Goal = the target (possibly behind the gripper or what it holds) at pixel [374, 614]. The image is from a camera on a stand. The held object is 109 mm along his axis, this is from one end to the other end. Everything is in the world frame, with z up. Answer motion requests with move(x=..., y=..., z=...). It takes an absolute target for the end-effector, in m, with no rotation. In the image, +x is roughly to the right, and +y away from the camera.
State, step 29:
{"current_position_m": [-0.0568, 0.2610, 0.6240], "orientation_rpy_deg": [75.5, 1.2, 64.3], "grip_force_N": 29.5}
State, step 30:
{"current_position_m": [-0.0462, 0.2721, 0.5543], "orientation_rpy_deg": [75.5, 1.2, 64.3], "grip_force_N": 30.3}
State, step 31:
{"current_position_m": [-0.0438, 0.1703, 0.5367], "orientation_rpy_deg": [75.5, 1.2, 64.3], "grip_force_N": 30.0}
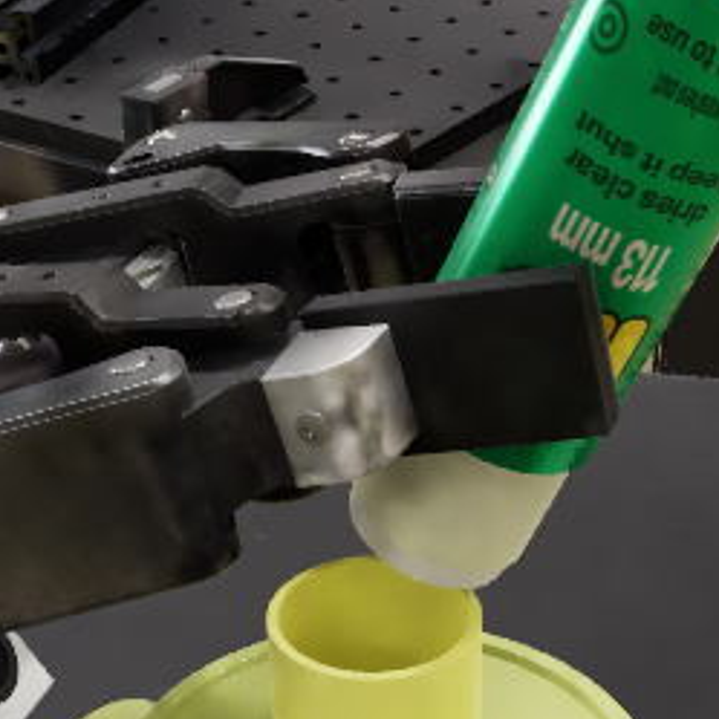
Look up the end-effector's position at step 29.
[-0.0568, 0.2610, 0.6240]
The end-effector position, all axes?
[-0.0438, 0.1703, 0.5367]
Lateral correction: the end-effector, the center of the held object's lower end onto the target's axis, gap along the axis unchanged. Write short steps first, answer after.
Now at [-0.0438, 0.1703, 0.5367]
Move by [-0.0088, -0.0086, 0.0000]
x: -0.0438 - 0.0088 = -0.0526
y: 0.1703 - 0.0086 = 0.1617
z: 0.5367 + 0.0000 = 0.5367
So: move(x=-0.0526, y=0.1617, z=0.5367)
